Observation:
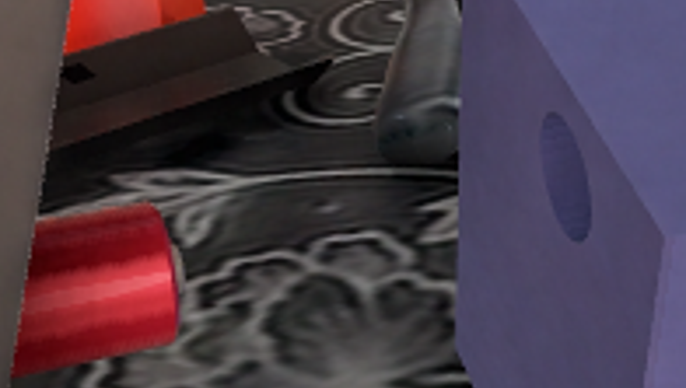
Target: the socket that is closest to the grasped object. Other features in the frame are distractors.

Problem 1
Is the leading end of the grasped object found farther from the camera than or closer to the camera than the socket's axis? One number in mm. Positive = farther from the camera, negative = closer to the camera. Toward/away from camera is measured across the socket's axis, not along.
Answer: -4.8
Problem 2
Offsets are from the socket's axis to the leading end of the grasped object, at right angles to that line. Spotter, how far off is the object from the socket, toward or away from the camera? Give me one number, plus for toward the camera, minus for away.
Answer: +4.8 mm
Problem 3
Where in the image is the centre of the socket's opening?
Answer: (564, 177)
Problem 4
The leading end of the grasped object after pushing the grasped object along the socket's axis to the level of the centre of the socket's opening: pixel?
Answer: (584, 176)
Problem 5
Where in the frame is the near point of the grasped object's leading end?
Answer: (192, 265)
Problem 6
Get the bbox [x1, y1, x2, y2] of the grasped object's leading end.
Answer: [163, 197, 197, 339]
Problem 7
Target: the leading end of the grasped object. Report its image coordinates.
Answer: (179, 268)
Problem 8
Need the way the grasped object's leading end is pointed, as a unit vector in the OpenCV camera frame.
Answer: [0.90, -0.14, 0.41]
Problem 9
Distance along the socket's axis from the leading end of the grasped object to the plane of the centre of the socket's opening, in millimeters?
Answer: 31.3 mm
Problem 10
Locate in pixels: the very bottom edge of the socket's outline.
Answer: (579, 243)
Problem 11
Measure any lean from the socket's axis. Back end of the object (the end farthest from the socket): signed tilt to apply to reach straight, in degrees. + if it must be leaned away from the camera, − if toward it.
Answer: 6.0°
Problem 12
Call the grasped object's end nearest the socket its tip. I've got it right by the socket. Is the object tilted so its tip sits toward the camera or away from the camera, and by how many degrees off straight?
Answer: Tip away from the camera, 6.0°
